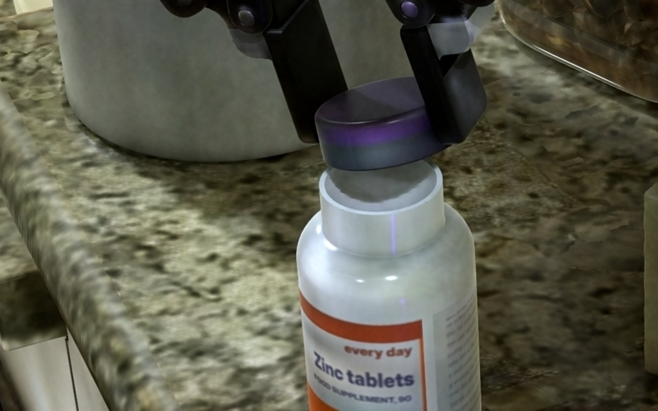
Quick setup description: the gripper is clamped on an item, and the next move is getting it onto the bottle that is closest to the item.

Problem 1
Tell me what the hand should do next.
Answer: Swing the item's tail end 8° to the right and 13° toward the viewer, pivoting on its bottom. Shift the item 4.2 mm to the left and 8.9 mm toward the viewer. Then slide it straight on.
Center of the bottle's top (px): [380, 181]
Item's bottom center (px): [393, 145]
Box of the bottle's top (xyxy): [319, 149, 442, 215]
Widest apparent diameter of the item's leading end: 143 px
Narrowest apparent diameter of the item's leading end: 43 px
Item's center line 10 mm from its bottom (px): [385, 111]
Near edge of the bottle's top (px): [382, 215]
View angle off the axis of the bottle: 58°
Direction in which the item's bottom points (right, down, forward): [0.21, 0.92, 0.32]
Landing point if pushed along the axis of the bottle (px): [394, 163]
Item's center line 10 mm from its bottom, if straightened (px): [391, 114]
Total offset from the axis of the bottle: 9.9 mm
